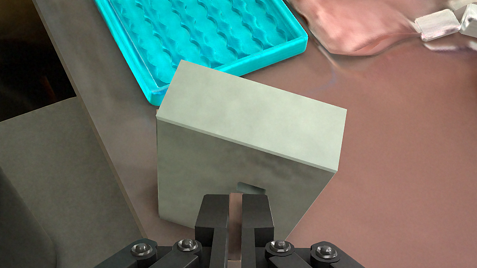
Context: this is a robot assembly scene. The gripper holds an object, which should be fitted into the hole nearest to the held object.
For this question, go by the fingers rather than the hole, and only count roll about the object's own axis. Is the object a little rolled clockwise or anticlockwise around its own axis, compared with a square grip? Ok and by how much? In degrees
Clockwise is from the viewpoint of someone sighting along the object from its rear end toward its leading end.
Can't tell exactly from this view: probably between 19.0° clockwise and 16.0° anticlockwise. I'd look again from closer, or from another side.
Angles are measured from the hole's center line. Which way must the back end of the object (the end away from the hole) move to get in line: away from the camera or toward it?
Away from the camera
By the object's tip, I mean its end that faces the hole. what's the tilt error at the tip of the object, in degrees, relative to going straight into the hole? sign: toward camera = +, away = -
-3.3°
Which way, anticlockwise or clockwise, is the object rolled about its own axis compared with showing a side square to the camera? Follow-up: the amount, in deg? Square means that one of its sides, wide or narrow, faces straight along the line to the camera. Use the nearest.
Can't tell exactly from this view: somewhere between 21.0° clockwise and 14.0° anticlockwise. A closer look or another angle would help.
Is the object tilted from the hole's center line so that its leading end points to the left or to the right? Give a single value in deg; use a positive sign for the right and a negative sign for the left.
-12.3
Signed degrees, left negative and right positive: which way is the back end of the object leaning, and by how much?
+12.3°
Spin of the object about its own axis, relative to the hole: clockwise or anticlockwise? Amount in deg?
Unclear from this view: somewhere between 25.0° clockwise and 10.0° anticlockwise. A closer look or another angle would help.
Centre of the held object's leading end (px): (236, 193)
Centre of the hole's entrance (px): (250, 189)
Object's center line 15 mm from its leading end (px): (234, 239)
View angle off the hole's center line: 64.1°
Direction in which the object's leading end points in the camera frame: [0.04, -0.81, 0.58]
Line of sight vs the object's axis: 62.4°
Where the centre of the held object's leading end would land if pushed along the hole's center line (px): (238, 186)
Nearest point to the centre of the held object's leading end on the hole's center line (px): (249, 196)
